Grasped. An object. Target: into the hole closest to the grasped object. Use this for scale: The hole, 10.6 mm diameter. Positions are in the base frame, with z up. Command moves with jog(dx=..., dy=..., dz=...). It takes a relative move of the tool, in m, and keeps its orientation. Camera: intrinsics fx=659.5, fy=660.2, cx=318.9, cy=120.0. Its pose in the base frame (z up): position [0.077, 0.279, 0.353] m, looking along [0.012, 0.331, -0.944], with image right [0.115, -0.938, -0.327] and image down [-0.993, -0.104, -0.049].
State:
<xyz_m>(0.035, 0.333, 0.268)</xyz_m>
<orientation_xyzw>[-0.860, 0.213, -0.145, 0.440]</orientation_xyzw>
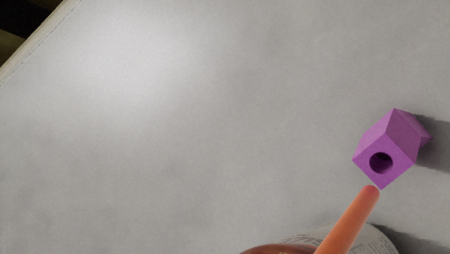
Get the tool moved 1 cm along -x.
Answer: jog(dx=-0.010, dy=0.000, dz=0.000)
